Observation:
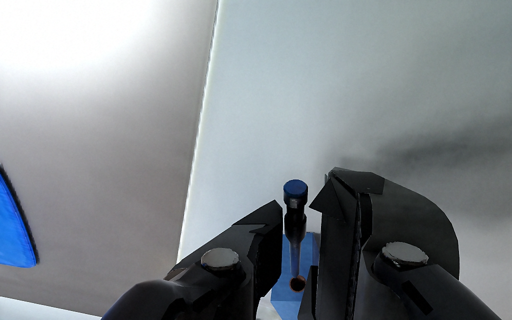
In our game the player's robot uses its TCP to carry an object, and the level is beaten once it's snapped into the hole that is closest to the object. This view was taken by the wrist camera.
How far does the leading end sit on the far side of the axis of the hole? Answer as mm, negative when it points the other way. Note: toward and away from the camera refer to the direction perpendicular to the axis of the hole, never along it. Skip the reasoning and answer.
0
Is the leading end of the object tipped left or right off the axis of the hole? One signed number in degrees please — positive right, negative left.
-13
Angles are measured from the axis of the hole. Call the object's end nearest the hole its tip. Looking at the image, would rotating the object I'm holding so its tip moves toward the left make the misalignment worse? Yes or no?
Yes
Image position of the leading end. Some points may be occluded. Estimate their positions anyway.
x=295, y=276
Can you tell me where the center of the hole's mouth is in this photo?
x=297, y=283
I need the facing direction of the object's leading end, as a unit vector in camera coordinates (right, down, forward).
[0.08, 0.78, 0.62]
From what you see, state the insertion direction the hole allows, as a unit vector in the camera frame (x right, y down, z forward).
[0.31, 0.71, 0.63]
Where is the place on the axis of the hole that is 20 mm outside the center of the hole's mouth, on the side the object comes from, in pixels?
x=287, y=262
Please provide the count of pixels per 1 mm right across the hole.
2.2
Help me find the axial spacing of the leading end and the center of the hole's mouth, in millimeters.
7
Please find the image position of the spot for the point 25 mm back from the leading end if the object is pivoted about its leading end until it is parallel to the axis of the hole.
x=280, y=247
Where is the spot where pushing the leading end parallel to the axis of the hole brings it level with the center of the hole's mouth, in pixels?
x=298, y=283
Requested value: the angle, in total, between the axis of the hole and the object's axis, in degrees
14
